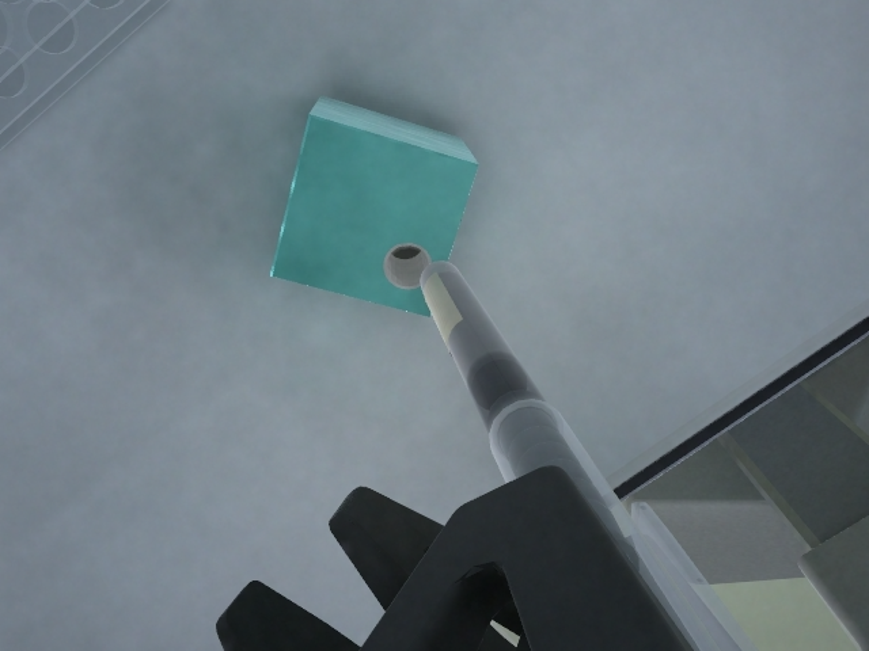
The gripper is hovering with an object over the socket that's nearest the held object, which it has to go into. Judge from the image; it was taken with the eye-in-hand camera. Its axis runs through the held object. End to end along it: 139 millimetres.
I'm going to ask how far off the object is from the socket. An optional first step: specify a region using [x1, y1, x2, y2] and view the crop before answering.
[350, 200, 510, 360]
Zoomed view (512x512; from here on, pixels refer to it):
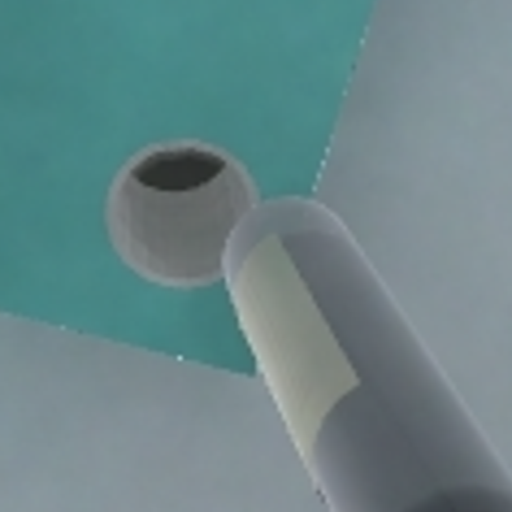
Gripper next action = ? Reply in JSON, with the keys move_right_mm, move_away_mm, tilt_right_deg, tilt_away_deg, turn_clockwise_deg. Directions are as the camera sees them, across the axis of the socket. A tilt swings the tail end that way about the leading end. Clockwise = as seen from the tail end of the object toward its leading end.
{"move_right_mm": -6.7, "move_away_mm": -0.5, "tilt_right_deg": -5, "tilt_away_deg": 1, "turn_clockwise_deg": 0}
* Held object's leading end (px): (282, 250)
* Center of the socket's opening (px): (185, 213)
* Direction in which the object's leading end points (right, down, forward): [-0.15, -0.33, 0.93]
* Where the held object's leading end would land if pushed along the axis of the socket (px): (271, 203)
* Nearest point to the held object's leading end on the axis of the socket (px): (191, 261)
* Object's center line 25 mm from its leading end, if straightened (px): (311, 371)
